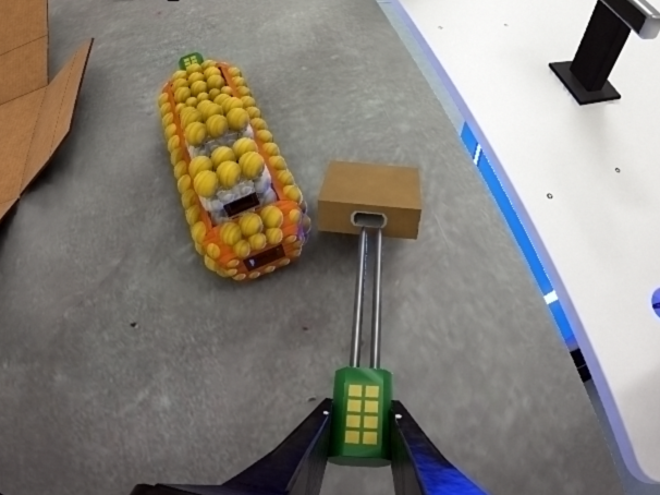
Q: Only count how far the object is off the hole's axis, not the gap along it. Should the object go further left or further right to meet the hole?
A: left

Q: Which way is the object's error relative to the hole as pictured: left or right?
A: Right

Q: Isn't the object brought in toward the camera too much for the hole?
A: No

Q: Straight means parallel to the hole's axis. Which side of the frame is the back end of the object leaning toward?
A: Right

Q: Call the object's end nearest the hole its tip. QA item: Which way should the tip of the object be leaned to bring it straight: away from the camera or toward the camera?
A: The tip should be leaned 9.9° away from the camera.

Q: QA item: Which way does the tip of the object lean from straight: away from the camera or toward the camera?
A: The tip leans 9.9° toward the camera.

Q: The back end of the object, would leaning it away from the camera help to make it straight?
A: No
